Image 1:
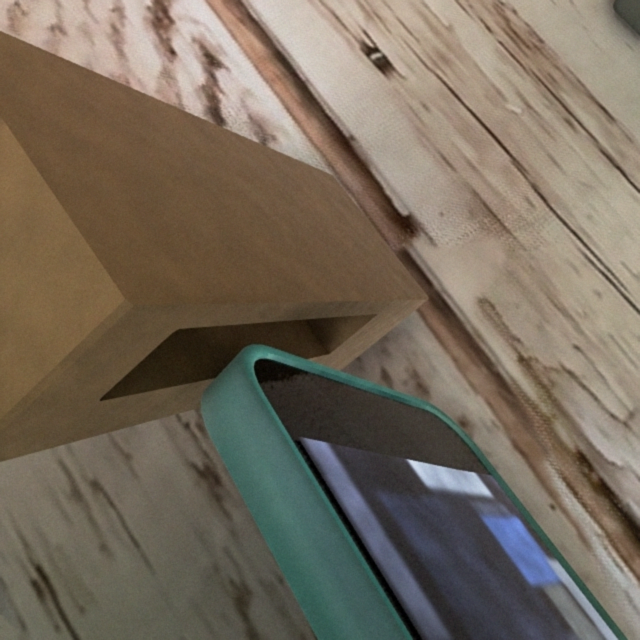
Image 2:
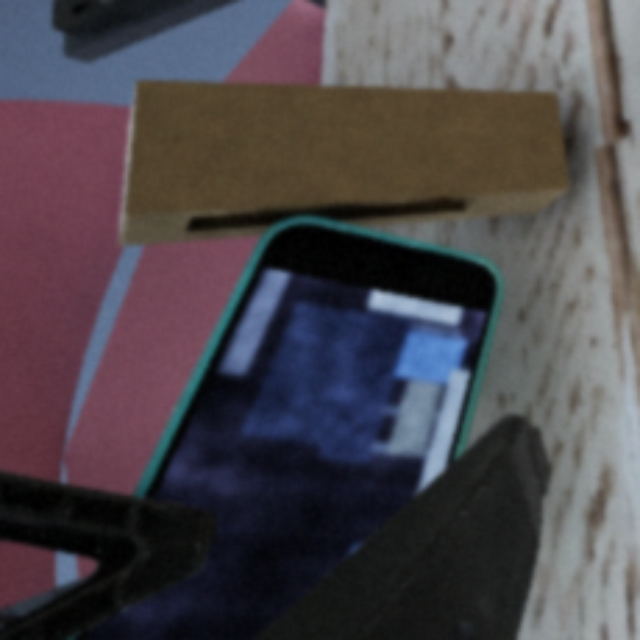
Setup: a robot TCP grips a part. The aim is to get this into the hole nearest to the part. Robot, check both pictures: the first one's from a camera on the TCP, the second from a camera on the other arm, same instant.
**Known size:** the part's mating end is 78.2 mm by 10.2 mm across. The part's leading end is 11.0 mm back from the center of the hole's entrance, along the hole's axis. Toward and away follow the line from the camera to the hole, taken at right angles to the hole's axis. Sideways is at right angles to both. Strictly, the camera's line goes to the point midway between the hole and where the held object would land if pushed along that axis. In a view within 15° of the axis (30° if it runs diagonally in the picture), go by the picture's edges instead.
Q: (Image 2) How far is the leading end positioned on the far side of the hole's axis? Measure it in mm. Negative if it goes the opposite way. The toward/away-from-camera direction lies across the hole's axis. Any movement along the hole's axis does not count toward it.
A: 5.6
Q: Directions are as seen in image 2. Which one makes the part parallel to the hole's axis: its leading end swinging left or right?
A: Left
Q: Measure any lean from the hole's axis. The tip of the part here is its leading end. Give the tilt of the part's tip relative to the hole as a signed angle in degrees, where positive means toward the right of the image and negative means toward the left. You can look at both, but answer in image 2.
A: +19°
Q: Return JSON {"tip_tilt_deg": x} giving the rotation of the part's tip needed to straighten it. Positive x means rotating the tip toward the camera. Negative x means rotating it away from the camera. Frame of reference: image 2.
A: {"tip_tilt_deg": 11}
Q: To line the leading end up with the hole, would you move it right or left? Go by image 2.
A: Left
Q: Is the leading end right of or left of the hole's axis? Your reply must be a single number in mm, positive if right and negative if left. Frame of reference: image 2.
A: 15.4
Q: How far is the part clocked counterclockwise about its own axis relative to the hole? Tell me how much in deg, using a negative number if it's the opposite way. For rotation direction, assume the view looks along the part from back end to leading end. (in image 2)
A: 1
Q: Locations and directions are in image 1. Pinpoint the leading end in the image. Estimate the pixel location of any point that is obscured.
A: [338, 392]
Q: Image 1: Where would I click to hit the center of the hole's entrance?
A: [276, 346]
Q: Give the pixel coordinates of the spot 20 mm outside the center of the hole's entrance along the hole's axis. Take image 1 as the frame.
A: [345, 441]
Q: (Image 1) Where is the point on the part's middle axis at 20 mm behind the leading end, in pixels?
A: [395, 476]
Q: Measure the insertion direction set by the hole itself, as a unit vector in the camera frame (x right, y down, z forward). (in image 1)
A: [-0.58, -0.79, 0.20]
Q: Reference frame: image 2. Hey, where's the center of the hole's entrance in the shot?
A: [345, 213]
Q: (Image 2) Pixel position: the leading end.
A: [398, 241]
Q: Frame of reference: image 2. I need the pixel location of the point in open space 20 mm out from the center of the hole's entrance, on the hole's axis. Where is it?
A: [347, 271]
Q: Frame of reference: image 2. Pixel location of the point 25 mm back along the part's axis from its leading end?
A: [373, 310]
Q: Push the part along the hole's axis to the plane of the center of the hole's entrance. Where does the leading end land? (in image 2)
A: [397, 211]
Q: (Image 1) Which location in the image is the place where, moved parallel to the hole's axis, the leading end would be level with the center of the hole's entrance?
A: [304, 346]
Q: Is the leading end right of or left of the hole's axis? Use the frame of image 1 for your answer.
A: Right
